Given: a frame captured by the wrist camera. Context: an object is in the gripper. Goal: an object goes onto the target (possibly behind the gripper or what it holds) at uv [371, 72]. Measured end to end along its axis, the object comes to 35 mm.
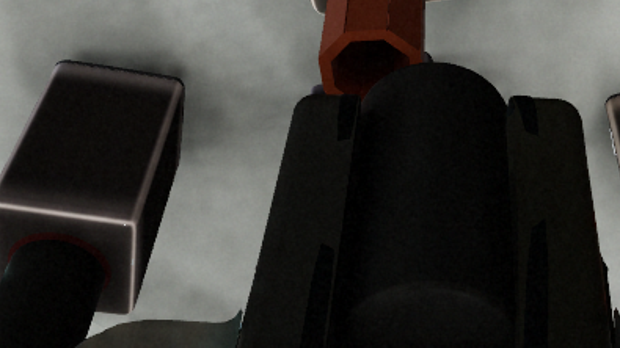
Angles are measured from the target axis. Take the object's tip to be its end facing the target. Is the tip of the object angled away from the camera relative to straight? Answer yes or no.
yes

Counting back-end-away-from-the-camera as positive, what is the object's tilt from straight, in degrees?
-7 degrees
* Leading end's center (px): (433, 128)
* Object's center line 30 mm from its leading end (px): (432, 323)
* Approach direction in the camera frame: [-0.01, -0.59, 0.80]
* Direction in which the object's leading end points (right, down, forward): [-0.01, -0.49, 0.87]

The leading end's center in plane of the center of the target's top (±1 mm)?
No
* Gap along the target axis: 10 mm
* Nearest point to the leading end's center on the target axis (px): (366, 127)
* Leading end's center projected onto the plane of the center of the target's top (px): (433, 72)
